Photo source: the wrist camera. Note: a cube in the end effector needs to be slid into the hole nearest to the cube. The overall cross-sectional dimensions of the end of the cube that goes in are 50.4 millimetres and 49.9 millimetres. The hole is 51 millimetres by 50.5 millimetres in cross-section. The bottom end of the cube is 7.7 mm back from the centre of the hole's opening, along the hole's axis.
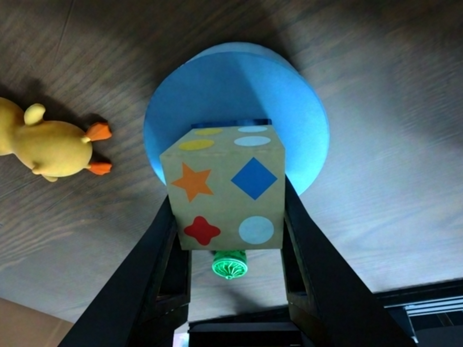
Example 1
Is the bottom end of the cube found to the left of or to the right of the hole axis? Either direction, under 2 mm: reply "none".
none
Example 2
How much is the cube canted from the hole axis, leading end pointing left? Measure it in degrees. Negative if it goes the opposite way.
-1.2
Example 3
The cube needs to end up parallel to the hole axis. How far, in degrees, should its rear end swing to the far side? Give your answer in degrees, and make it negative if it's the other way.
+12.9
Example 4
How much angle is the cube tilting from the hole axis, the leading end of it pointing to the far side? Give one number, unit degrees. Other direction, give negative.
+12.9
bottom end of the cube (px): [233, 163]
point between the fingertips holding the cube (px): [231, 175]
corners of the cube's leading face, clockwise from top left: [192, 127], [272, 124], [270, 195], [201, 196]
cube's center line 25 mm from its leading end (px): [231, 181]
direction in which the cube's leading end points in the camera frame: [0.07, -0.42, 0.91]
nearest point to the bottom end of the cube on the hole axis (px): [233, 162]
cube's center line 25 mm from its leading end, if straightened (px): [231, 189]
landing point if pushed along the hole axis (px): [234, 157]
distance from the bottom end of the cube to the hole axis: 1.0 mm
